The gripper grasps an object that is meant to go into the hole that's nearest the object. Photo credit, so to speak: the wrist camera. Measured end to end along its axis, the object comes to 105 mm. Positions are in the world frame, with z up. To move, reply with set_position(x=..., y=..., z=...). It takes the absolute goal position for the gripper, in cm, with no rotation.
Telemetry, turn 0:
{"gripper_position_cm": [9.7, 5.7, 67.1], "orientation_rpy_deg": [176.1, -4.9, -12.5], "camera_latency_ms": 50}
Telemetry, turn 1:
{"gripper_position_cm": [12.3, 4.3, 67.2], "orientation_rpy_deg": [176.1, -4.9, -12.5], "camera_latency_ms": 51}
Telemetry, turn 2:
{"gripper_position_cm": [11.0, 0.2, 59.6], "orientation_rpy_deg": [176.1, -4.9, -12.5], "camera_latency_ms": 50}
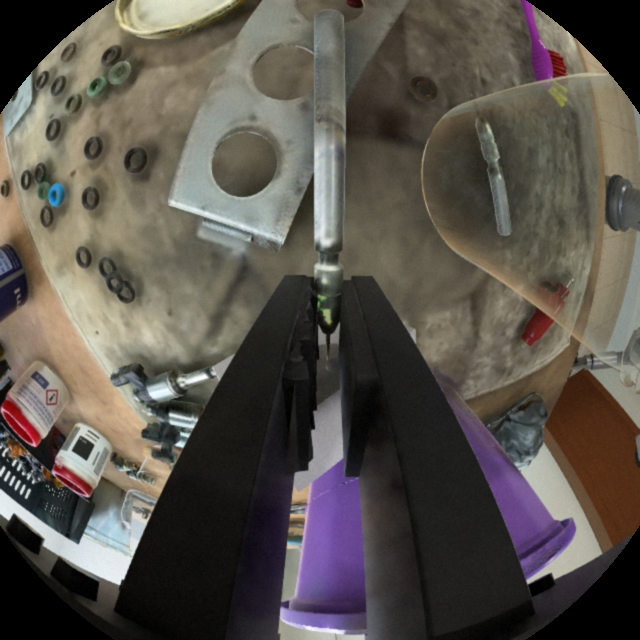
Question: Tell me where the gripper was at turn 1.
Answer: [12.3, 4.3, 67.2]

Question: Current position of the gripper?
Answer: [11.0, 0.2, 59.6]

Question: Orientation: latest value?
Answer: [176.1, -4.9, -12.5]
